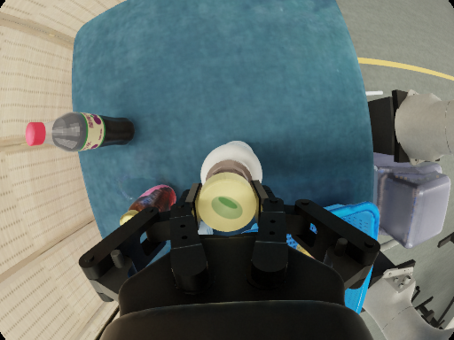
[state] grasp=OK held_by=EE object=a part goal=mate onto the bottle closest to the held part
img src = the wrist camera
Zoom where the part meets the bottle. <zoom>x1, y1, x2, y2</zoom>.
<zoom>180, 140, 280, 240</zoom>
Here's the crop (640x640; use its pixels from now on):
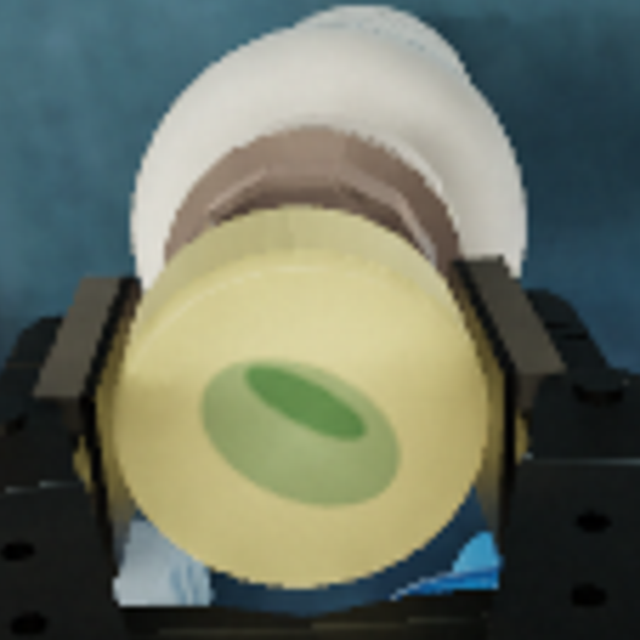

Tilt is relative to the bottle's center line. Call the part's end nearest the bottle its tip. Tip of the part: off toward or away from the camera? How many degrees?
Toward, 4.1°

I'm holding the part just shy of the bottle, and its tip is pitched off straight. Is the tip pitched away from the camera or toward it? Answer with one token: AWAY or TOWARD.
TOWARD

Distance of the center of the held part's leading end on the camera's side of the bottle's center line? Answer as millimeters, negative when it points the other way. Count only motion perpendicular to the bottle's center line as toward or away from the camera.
-4.0

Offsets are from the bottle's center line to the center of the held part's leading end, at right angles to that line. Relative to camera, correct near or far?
Near

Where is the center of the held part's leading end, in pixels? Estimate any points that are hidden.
(297, 365)

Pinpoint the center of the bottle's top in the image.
(303, 310)

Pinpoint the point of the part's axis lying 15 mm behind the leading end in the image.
(300, 422)

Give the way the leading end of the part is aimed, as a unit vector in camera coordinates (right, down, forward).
[-0.02, -0.27, 0.96]

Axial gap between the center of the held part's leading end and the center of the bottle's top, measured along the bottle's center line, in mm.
Unclear from this far: roughly 8 to 24 mm. A closer look would settle it.

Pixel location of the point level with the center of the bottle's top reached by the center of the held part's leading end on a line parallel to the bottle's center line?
(304, 342)

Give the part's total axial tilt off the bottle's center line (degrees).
8.6 degrees
